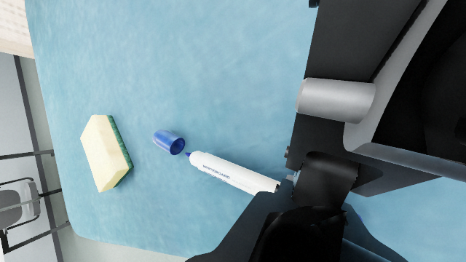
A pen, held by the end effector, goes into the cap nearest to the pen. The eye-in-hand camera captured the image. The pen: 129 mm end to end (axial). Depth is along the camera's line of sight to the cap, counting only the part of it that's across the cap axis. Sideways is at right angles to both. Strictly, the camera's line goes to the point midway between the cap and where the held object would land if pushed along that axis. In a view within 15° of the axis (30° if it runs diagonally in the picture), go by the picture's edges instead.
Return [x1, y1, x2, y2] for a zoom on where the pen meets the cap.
[140, 100, 240, 200]
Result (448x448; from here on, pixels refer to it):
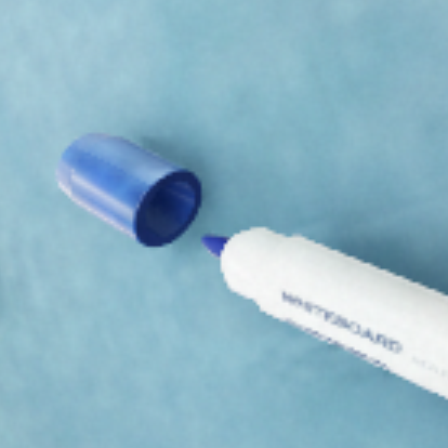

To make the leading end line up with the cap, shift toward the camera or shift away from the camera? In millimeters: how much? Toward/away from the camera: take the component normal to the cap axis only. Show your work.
Leading end at (204, 239), cap at (170, 209)
Gap along the axis ≈ 17.4 mm
Pushed straight in, it lands at (147, 207)
Its miss has a component of 21.0 px toward the camera
Scale that way ≈ 3.04 px/mm
Offset = 21.0 / 3.04 = 6.9 mm
Answer: away, 6.9 mm

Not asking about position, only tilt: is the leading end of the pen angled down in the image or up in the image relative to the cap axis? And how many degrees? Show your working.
Leading end at (204, 239)
50 mm back along its center line: (418, 333)
If it were straight, that would be at (409, 355)
The difference has a component of 24.4 px up in the image
At about 5.94 px/mm, that's 24.4 / 5.94 = 4.1 mm
Its tail end leans asin(4.1 / 50) = 5° that way, so its leading end points down in the image
Answer: down, 5 degrees

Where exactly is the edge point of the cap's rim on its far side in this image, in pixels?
(187, 219)

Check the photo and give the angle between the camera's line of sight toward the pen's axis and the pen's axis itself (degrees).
53 degrees

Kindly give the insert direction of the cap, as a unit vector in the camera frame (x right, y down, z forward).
[-0.85, -0.34, 0.40]

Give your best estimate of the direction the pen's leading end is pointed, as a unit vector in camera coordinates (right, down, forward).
[-0.88, -0.27, 0.39]

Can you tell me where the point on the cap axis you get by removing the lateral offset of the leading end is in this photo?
(226, 240)
